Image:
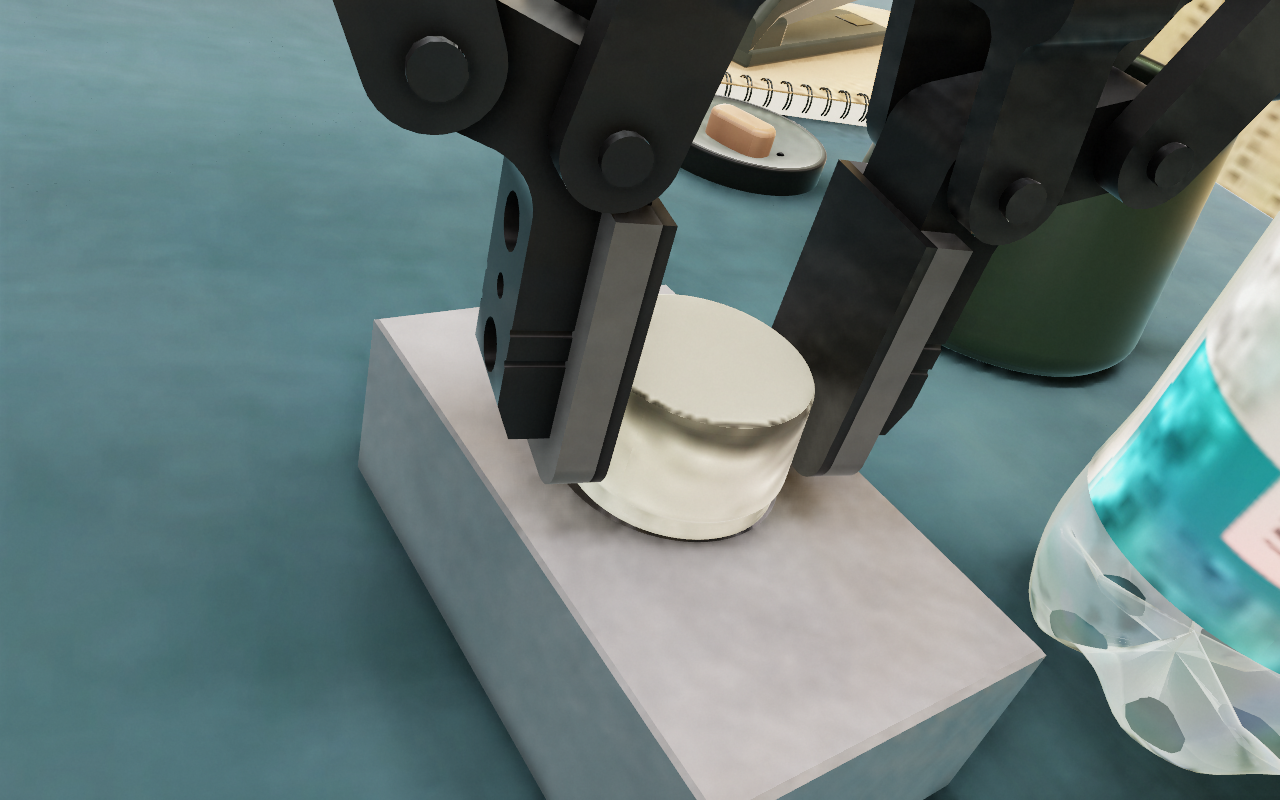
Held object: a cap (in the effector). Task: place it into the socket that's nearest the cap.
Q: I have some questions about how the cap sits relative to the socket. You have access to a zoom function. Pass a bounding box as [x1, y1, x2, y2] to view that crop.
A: [400, 190, 900, 690]
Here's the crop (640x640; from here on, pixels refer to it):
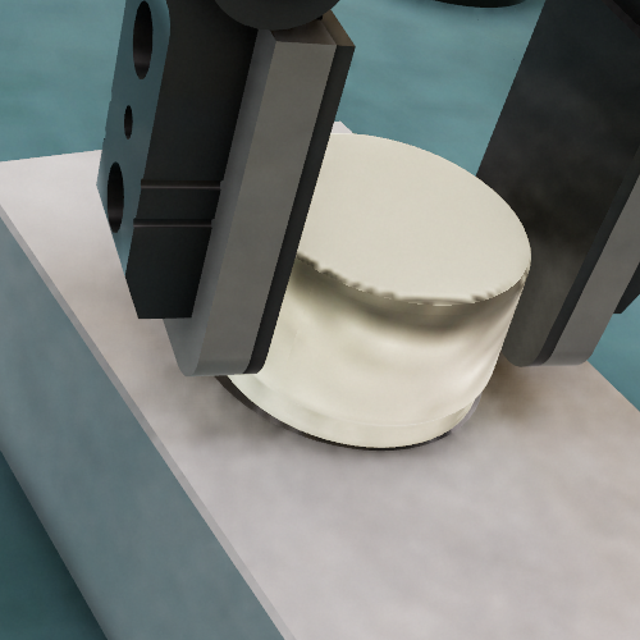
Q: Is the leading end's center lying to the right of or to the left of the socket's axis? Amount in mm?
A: right, 0.8 mm
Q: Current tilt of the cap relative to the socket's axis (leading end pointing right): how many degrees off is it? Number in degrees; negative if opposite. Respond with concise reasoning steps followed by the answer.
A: Leading end at (344, 349)
10 mm back along its center line: (368, 278)
If it were straight, that would be at (369, 278)
The difference has a component of 0.9 px left
At about 9.6 px/mm, that's 0.9 / 9.6 = 0.1 mm
Its back end leans asin(0.1 / 10) = 1° that way, so its leading end points right
Answer: +1
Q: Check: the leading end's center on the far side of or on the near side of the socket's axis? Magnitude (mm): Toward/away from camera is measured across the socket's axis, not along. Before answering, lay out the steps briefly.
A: Leading end at (344, 349), socket at (339, 340)
Gap along the axis ≈ 0.6 mm
Pushed straight in, it lands at (342, 353)
Its miss has a component of 10.9 px to the near side
Scale that way ≈ 5.61 px/mm
Offset = 10.9 / 5.61 = 1.9 mm
Answer: near side, 1.9 mm
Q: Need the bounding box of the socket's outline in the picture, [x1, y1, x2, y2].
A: [191, 248, 483, 449]
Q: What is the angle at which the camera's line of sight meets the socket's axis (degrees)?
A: 52 deg
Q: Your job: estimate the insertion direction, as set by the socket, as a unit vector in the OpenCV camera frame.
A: [-0.24, 0.78, 0.57]
